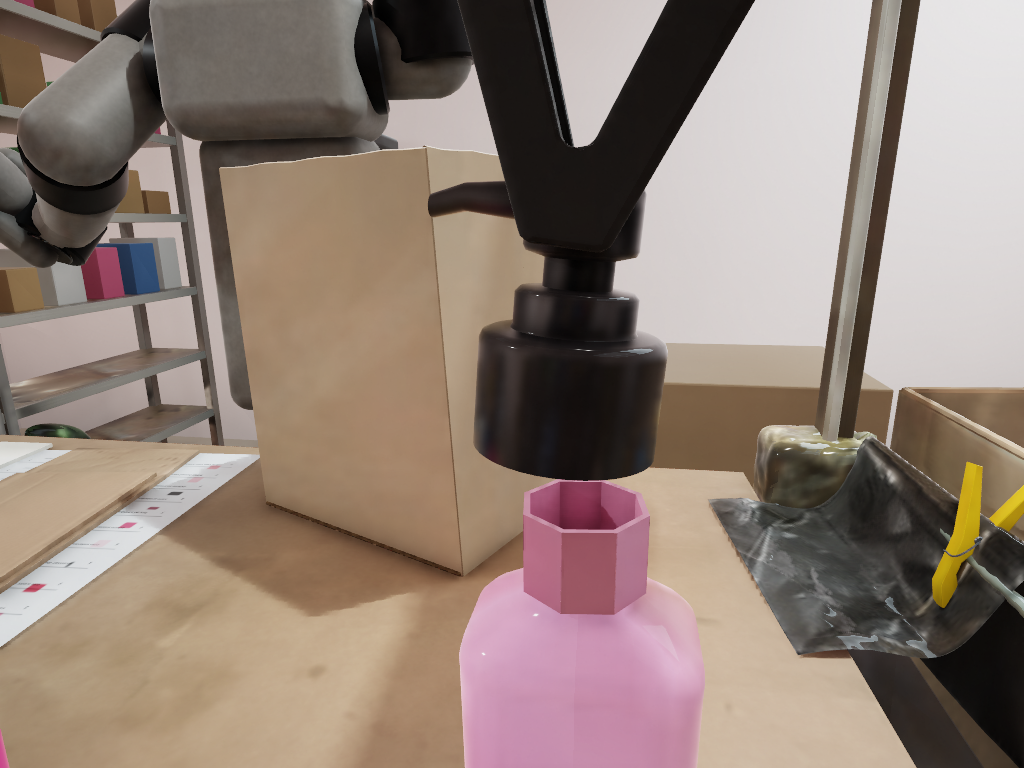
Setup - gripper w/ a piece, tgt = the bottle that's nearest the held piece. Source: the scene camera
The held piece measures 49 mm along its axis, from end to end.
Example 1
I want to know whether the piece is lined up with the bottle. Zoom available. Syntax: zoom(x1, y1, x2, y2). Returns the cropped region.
zoom(310, 160, 890, 740)
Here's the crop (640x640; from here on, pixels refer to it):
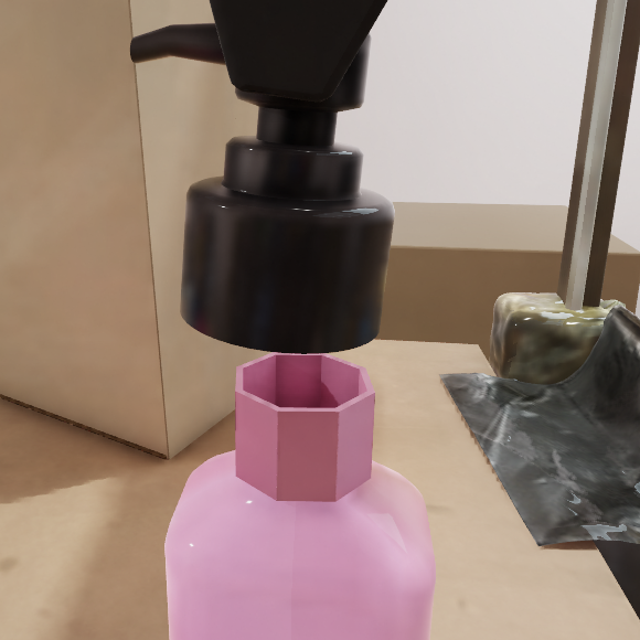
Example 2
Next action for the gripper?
Tilt the piece's tail end 4° to the left, pivoting on its leading end. Shift the piece 0.0047 m to the right and 0.0155 m away from the viewer. Then guide it straight on.
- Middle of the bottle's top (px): (302, 379)
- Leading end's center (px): (278, 314)
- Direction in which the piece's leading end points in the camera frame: [-0.07, 0.97, 0.24]
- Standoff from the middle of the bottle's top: 0.0198 m
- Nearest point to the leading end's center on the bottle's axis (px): (304, 287)
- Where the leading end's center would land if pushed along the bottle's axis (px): (277, 415)
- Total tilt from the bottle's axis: 5°
